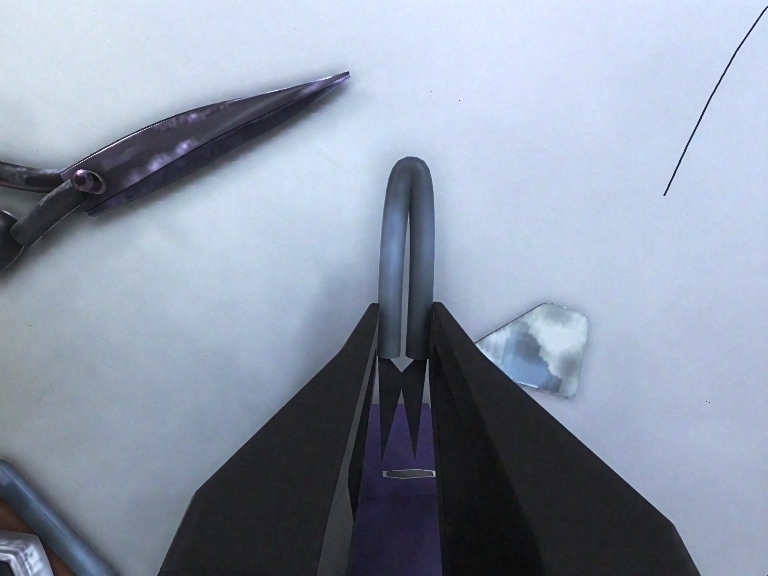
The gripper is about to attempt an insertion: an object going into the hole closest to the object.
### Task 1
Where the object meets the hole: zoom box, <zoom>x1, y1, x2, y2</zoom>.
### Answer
<zoom>280, 360, 470, 550</zoom>
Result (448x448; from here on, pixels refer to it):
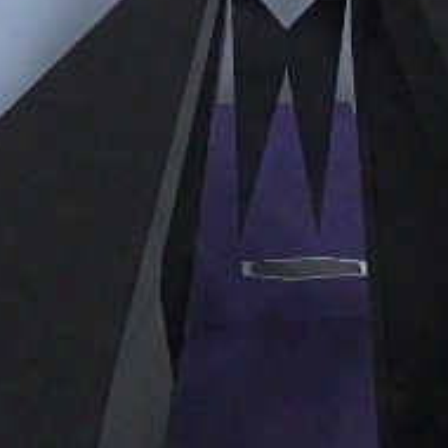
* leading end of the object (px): (278, 241)
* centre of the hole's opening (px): (305, 268)
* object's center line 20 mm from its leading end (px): (283, 123)
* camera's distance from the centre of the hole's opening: 13.3 cm
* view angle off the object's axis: 54.7°
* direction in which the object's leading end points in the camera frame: [-0.04, 0.99, 0.09]
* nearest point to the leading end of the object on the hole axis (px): (306, 252)
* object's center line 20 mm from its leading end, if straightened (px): (283, 124)
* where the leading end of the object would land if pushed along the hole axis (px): (278, 256)
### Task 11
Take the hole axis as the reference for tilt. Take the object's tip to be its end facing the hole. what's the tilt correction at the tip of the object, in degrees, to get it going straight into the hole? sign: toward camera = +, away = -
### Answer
-1.8°
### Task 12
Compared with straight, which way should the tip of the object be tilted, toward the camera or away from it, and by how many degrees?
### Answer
Away from the camera, 1.8°
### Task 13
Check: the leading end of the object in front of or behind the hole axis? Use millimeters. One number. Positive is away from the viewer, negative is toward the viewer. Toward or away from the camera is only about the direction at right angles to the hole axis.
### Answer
+2
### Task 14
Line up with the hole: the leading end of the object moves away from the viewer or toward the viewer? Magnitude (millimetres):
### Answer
toward, 2 mm
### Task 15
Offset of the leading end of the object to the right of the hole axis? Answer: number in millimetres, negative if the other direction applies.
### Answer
-4
